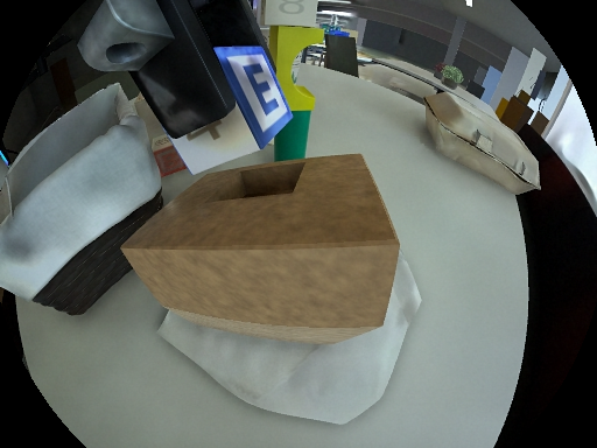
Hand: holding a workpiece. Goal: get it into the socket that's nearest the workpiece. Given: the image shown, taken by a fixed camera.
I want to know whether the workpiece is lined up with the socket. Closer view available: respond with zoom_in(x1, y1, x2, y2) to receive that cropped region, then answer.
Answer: zoom_in(190, 70, 380, 260)
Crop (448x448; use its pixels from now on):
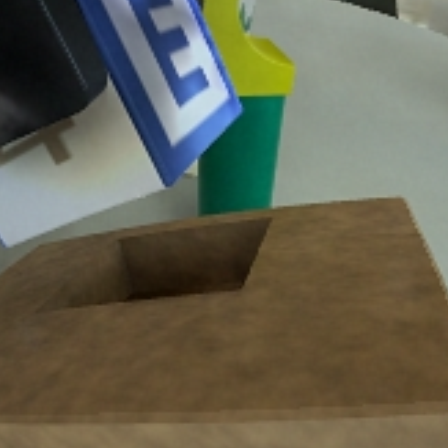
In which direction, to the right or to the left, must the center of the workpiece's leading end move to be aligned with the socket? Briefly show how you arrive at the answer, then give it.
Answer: Leading end at (127, 173), socket at (163, 258)
Gap along the axis ≈ 14.8 mm
Pushed straight in, it lands at (150, 264)
Its miss has a component of 14.0 px to the left
Scale that way ≈ 6.36 px/mm
Offset = 14.0 / 6.36 = 2.2 mm
Answer: Right
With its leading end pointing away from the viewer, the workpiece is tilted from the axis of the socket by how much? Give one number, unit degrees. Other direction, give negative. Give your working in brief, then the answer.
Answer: If it were straight, the workpiece would be seen about 83° from end-on
It's seen about 79° from end-on
Its tail end leans 83 - 79 = 4° toward the viewer, so its leading end points away from the viewer
Answer: 4
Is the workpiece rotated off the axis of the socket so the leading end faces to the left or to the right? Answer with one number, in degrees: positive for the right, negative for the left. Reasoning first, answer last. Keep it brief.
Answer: Leading end at (127, 173)
10 mm back along its center line: (96, 114)
If it were straight, that would be at (112, 108)
The difference has a component of 16.1 px to the left
At about 7.05 px/mm, that's 16.1 / 7.05 = 2.3 mm
Its tail end leans asin(2.3 / 10) = 13° that way, so its leading end points to the right
Answer: 13
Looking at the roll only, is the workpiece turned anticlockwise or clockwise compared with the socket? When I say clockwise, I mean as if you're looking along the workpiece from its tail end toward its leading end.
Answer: Clockwise
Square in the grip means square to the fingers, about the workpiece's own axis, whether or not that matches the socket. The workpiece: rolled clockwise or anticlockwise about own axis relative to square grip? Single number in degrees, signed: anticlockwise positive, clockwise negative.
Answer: -1
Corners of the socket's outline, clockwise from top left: (33, 313), (115, 239), (273, 217), (241, 290)
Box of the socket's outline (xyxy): [33, 217, 273, 313]
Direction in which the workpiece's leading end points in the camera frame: [0.36, 0.72, 0.60]
